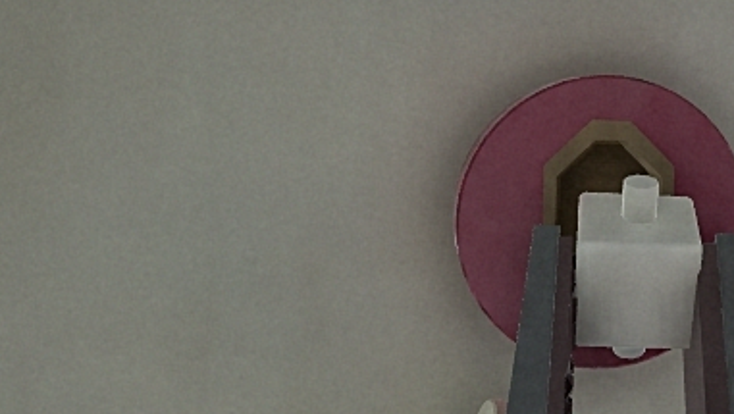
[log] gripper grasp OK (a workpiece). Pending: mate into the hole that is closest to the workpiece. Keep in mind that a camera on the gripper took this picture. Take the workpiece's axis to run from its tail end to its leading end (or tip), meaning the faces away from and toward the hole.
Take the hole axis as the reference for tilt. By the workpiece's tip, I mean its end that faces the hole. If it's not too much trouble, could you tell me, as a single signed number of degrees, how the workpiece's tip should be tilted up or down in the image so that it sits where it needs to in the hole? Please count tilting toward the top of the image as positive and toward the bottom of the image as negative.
-18°
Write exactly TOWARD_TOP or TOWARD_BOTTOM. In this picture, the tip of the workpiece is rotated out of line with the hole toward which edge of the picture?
TOWARD_TOP
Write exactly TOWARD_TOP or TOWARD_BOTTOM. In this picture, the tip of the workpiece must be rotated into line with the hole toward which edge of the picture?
TOWARD_BOTTOM
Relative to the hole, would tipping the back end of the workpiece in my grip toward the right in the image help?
Yes
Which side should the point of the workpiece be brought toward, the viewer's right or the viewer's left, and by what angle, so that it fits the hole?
The viewer's left, 10°
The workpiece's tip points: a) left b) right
b
